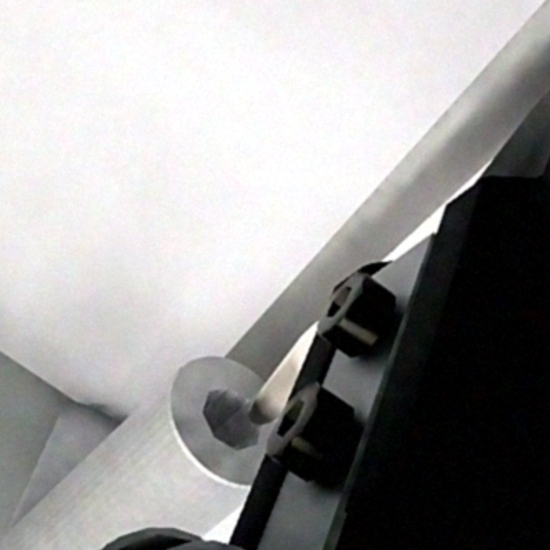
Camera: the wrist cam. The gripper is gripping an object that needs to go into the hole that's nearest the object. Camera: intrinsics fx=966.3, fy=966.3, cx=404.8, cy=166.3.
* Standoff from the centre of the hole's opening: 1.4 mm
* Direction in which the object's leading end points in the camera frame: [-0.64, 0.63, 0.44]
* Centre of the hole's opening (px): [232, 418]
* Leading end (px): [256, 416]
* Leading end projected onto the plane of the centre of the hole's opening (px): [250, 422]
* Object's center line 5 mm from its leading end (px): [277, 397]
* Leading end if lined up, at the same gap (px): [238, 412]
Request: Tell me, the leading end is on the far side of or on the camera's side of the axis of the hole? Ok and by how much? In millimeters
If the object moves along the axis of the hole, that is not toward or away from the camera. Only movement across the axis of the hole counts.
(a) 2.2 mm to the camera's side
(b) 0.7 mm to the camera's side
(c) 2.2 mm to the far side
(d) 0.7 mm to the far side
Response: c
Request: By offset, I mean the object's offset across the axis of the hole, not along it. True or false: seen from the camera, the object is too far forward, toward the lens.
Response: False
